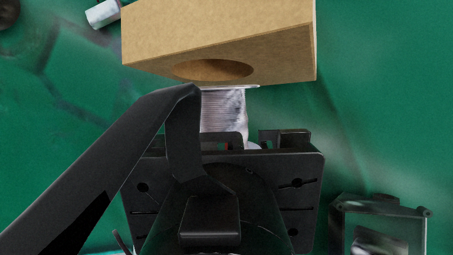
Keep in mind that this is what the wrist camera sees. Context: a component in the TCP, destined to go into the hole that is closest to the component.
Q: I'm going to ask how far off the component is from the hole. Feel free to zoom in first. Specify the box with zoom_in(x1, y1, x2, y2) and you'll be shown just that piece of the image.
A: zoom_in(140, 30, 300, 190)
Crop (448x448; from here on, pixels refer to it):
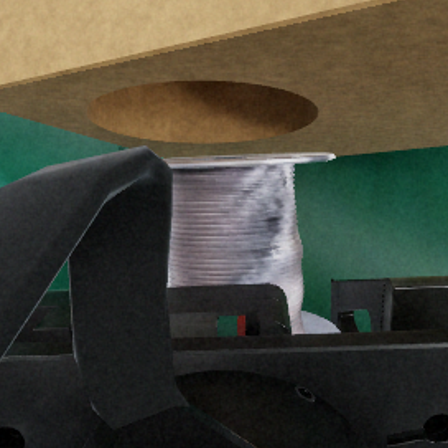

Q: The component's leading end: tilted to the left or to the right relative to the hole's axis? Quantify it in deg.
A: left, 2°

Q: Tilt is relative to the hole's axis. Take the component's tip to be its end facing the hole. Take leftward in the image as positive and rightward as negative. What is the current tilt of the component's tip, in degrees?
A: 2°

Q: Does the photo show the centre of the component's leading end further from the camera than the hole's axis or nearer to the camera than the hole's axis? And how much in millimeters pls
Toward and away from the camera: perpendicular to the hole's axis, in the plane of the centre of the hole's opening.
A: further, 0.7 mm

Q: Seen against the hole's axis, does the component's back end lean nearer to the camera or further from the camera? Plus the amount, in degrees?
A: further, 12°

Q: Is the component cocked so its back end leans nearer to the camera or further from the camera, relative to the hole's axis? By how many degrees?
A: further, 12°
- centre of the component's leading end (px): (222,156)
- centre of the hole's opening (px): (203,118)
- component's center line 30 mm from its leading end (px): (226,255)
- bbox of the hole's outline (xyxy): [85, 80, 318, 143]
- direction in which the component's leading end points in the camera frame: [-0.03, -0.97, -0.24]
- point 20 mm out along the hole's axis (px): (204,186)
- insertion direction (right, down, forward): [-0.01, -1.00, -0.03]
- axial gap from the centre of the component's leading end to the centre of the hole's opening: 11.1 mm
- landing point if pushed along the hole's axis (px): (221,119)
